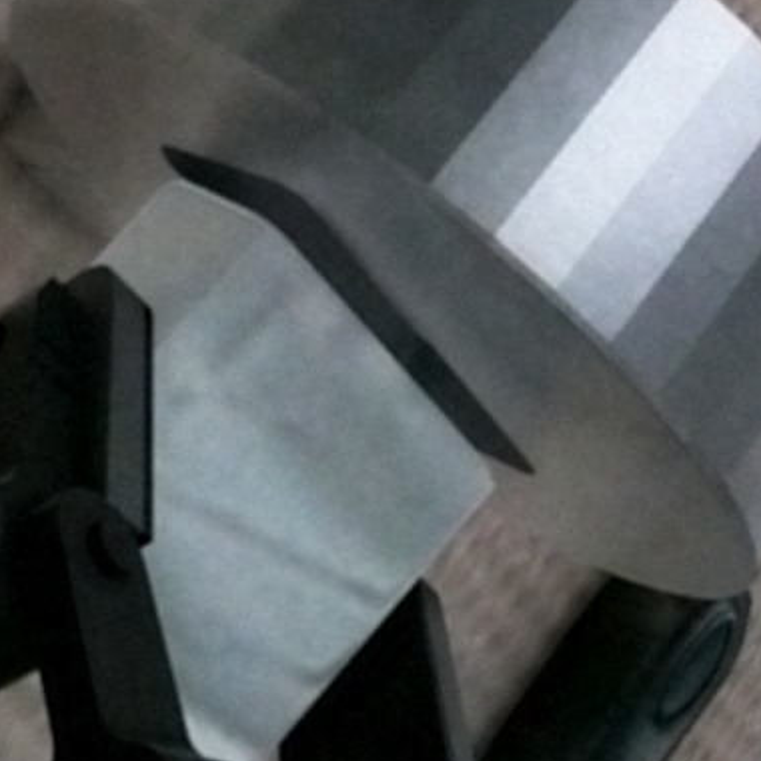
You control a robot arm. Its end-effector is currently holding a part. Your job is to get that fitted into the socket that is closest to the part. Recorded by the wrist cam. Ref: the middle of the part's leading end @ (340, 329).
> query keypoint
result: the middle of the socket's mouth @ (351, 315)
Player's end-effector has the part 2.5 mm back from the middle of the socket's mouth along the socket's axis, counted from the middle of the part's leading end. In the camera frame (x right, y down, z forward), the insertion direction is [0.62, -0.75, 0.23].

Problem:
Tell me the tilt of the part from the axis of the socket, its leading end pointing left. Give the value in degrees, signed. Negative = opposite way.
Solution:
-3
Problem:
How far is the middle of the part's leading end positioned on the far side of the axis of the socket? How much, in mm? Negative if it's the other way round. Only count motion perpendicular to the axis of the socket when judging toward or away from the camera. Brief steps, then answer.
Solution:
Leading end at (340, 329), socket at (351, 315)
Gap along the axis ≈ 2.5 mm
Pushed straight in, it lands at (353, 313)
Its miss has a component of 2.4 px towards the camera
Scale that way ≈ 1.87 px/mm
Offset = 2.4 / 1.87 = 1.3 mm
So: -1.3
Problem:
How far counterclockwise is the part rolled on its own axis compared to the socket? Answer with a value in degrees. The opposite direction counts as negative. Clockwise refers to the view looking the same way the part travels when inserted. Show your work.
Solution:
Across its leading end, its midline runs from (214, 189) to (450, 450)
Matched to the socket, that would run from (221, 192) to (442, 445)
So it's rolled about 4° counterclockwise
So: +4
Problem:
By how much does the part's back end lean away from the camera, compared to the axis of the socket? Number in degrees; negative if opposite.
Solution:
+3
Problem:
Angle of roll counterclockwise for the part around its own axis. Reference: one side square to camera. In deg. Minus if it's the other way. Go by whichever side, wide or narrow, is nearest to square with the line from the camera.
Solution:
-35
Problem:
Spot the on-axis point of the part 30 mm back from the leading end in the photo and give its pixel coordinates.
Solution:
(175, 515)
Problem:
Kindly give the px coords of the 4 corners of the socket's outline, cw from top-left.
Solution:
(145, 137), (305, 190), (550, 487), (384, 405)
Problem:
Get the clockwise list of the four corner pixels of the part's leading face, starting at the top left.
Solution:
(163, 165), (271, 215), (514, 489), (393, 416)
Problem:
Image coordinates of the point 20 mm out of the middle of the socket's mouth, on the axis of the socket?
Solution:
(250, 441)
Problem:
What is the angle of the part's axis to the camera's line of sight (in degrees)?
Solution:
81°
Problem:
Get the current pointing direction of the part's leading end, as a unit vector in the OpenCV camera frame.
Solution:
[0.66, -0.73, 0.17]
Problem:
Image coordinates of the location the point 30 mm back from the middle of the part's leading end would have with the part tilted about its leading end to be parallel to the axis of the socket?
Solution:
(185, 523)
